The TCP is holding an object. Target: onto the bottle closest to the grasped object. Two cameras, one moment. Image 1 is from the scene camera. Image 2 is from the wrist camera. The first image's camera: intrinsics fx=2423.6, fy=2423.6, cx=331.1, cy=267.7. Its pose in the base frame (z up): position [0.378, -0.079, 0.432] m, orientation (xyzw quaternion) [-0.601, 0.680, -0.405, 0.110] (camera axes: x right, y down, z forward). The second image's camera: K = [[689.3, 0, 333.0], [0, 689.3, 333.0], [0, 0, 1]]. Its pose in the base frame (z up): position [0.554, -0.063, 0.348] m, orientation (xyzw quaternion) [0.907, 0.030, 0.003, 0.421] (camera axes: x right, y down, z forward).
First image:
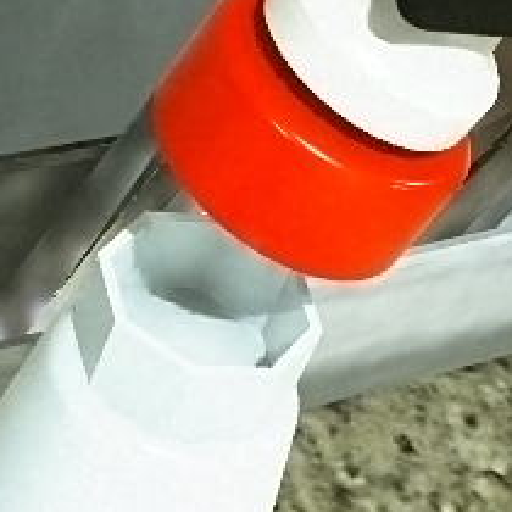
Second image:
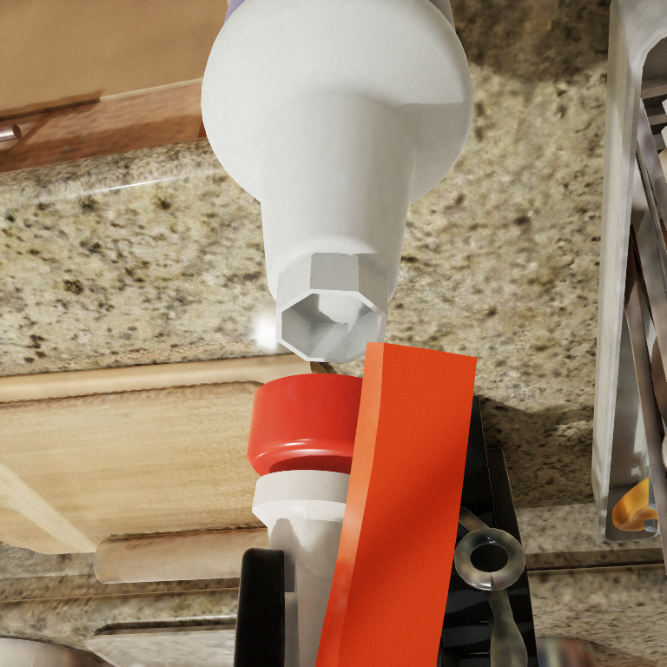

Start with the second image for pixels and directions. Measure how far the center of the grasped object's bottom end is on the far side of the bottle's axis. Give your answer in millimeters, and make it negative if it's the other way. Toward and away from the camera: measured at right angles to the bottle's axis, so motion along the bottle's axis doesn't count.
2

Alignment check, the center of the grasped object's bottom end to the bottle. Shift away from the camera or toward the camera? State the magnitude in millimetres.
2 mm toward

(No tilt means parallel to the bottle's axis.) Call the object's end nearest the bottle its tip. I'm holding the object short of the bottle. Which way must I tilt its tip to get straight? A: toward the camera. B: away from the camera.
B

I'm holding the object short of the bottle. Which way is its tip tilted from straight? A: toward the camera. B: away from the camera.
A
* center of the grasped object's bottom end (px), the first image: [282, 167]
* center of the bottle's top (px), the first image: [210, 292]
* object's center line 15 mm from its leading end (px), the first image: [354, 74]
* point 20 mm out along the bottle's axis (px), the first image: [266, 169]
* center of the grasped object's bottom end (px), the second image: [329, 405]
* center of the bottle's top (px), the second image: [330, 328]
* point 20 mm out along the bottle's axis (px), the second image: [328, 399]
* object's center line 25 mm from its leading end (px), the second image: [322, 522]
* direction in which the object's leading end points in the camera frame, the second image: [0.05, -0.88, 0.47]
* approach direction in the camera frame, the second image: [0.02, -0.76, 0.65]
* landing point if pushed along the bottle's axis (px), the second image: [331, 333]
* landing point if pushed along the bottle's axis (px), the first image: [225, 290]
